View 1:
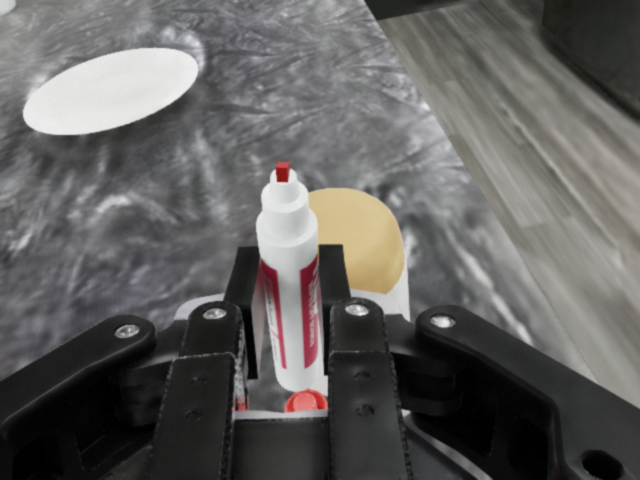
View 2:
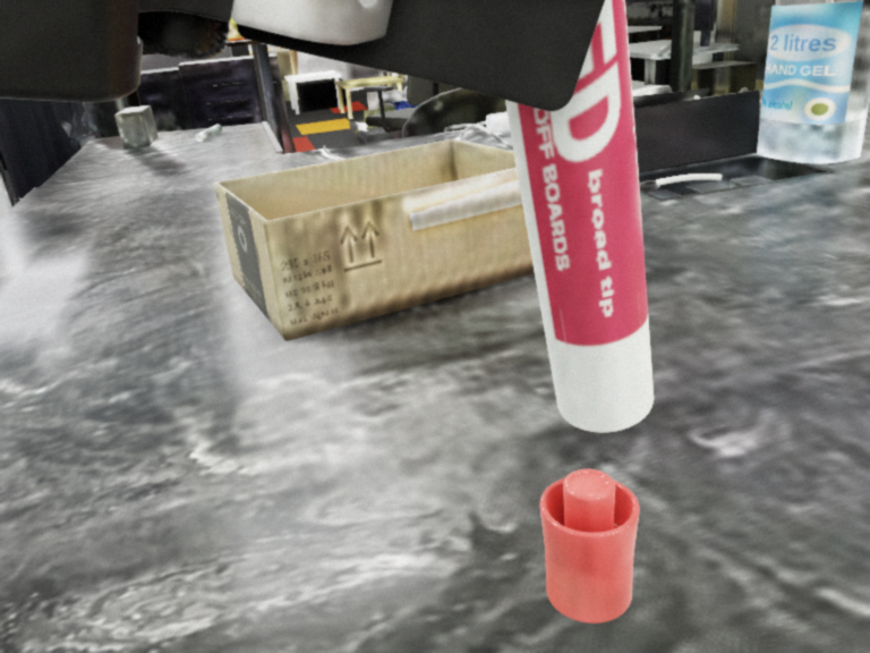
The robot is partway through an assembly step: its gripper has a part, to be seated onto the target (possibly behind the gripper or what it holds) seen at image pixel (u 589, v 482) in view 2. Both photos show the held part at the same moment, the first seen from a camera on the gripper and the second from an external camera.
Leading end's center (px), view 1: (297, 372)
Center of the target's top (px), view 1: (304, 401)
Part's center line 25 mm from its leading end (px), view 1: (294, 342)
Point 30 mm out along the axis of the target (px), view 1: (291, 359)
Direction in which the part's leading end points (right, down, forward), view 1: [0.00, 0.63, 0.78]
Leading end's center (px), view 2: (605, 402)
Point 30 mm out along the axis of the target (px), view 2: (589, 339)
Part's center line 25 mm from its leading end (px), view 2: (590, 284)
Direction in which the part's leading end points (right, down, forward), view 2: [0.22, 0.81, 0.54]
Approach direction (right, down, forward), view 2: [0.08, 0.91, 0.41]
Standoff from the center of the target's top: 16.9 mm
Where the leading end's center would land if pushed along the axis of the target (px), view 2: (604, 479)
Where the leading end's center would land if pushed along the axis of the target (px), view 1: (303, 395)
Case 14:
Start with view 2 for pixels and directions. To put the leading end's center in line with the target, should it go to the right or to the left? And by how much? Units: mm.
2.8 mm left
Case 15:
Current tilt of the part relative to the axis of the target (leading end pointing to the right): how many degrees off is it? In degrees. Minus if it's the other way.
6
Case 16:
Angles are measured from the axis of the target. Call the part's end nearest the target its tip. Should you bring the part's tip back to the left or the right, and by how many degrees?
The left, 6°
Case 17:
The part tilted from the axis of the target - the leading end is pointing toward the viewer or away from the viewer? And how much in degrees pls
11 degrees away
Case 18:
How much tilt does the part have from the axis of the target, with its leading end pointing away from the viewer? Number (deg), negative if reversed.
11
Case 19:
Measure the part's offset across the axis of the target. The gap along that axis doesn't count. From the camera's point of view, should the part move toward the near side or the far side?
Toward the near side.
